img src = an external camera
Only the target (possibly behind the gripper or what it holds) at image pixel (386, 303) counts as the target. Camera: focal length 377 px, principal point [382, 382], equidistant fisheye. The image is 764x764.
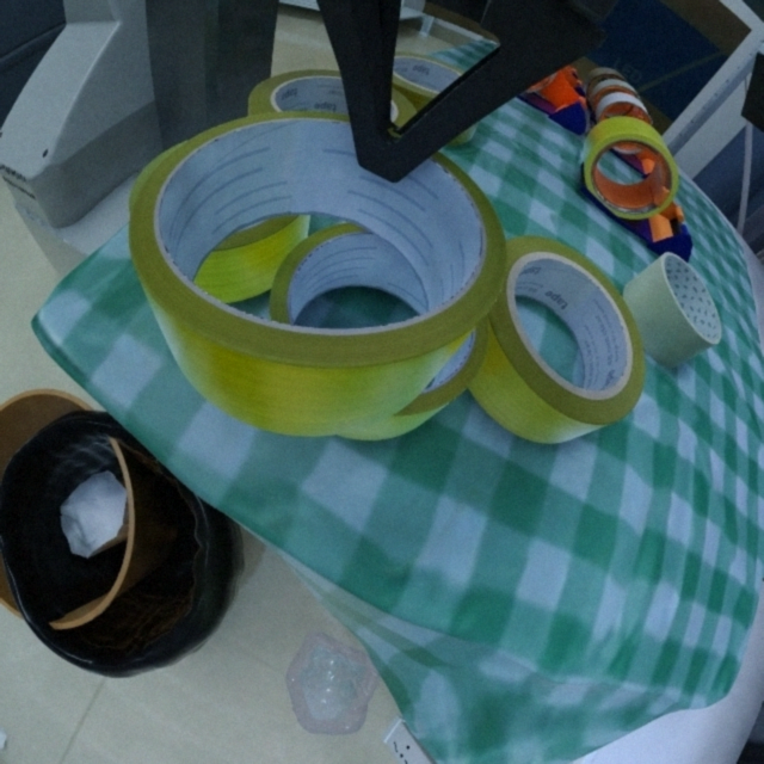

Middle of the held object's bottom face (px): [310, 294]
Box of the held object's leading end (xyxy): [166, 203, 447, 435]
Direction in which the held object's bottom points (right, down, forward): [-0.24, 0.41, 0.88]
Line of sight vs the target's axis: 36 degrees
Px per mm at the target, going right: 2.6
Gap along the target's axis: 0.0212 m
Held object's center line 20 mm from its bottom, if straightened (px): [316, 253]
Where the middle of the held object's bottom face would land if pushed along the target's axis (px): [305, 327]
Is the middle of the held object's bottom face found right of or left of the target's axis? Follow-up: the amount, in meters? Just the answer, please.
0.0261 m left
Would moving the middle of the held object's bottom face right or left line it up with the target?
Right
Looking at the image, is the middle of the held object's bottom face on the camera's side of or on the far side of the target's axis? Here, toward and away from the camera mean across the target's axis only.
Camera's side
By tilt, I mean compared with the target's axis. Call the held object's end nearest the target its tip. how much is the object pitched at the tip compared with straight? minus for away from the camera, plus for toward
+4°
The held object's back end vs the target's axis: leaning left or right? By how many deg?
1 degree left
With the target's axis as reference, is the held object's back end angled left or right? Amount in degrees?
1 degree left
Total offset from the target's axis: 0.0335 m
